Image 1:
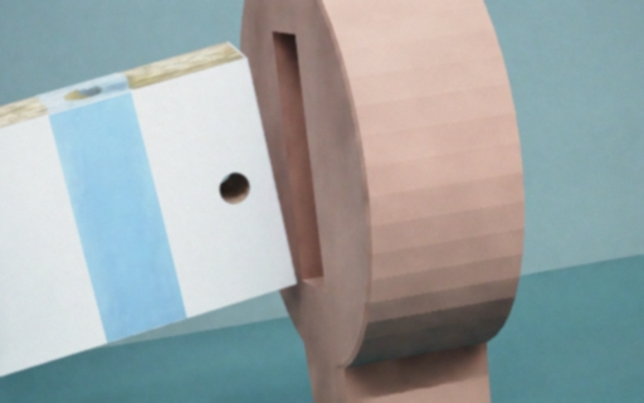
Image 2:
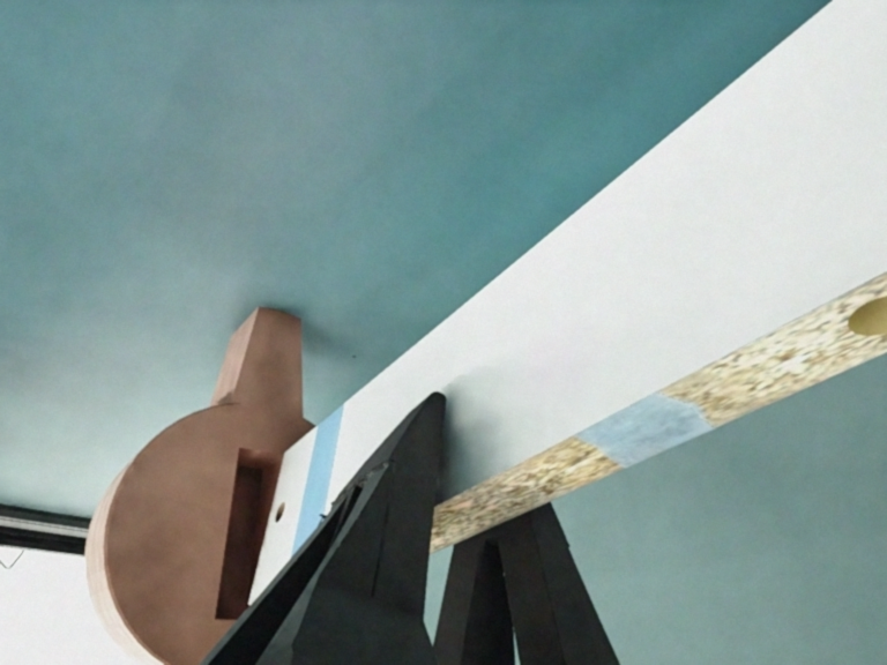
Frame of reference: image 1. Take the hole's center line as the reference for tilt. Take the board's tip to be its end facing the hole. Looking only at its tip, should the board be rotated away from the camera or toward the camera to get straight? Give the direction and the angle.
Away from the camera, 3.0°
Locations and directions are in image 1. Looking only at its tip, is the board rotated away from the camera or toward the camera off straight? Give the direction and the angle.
Toward the camera, 3.0°
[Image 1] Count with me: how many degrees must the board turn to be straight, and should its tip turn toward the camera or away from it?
3.0 degrees, away from the camera.
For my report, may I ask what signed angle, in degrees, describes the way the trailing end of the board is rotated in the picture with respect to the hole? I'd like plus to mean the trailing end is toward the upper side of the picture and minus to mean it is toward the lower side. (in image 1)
-7.6°
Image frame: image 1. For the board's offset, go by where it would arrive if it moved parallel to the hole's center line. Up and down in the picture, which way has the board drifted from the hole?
Up
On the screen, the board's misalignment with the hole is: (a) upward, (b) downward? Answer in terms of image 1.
(a) upward
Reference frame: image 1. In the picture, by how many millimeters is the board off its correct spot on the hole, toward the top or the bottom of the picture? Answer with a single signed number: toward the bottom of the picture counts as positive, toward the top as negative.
-1 mm
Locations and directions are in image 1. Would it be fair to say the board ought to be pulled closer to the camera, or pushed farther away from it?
pulled
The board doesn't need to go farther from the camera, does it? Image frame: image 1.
No, it doesn't.
